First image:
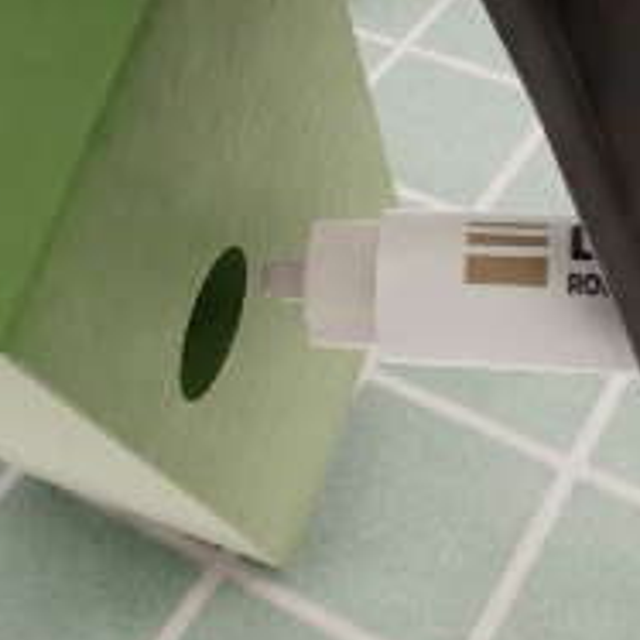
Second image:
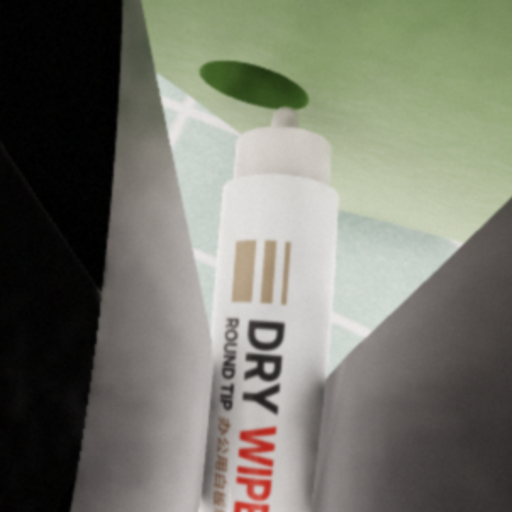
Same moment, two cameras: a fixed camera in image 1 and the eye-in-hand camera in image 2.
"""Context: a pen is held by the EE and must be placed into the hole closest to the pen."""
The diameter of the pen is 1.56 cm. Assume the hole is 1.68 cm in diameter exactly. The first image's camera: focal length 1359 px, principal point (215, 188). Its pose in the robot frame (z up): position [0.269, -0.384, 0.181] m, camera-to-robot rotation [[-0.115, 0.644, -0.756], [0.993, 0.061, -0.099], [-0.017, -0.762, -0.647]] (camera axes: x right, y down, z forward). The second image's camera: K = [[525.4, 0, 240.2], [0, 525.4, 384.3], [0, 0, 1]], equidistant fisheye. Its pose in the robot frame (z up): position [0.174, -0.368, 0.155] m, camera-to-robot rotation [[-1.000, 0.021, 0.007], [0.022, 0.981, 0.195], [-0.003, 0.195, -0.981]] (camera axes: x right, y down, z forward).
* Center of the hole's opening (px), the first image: (214, 323)
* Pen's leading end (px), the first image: (260, 279)
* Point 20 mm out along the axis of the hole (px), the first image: (399, 382)
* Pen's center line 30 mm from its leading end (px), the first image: (556, 291)
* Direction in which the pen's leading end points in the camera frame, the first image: [-0.97, -0.02, 0.26]
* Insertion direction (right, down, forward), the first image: [-0.91, -0.26, 0.33]
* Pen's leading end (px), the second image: (286, 108)
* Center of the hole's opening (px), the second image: (253, 86)
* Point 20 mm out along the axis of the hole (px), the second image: (213, 211)
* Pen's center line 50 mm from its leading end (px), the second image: (259, 465)
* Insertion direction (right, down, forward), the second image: [0.29, -0.94, -0.19]
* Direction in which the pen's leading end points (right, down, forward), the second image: [0.08, -1.00, -0.06]
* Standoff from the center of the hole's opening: 3 mm
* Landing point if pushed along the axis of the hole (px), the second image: (291, 91)
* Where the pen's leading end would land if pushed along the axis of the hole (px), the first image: (236, 272)
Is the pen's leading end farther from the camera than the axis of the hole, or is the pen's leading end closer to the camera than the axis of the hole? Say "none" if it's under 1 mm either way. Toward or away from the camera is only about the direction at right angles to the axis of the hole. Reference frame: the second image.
Closer
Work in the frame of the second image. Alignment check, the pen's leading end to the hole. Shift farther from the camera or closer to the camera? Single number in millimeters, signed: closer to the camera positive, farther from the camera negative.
-3
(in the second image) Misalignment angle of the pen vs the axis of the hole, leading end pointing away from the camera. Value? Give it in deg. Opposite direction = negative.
+9
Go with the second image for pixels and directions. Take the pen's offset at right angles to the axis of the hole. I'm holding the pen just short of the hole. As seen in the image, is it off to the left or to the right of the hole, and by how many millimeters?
To the right, 5 mm
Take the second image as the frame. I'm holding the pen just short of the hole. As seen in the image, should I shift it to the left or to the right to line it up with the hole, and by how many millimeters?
To the left, 5 mm
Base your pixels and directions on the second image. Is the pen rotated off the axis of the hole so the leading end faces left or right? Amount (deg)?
Left, 12°
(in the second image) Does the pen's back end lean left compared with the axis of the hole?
No
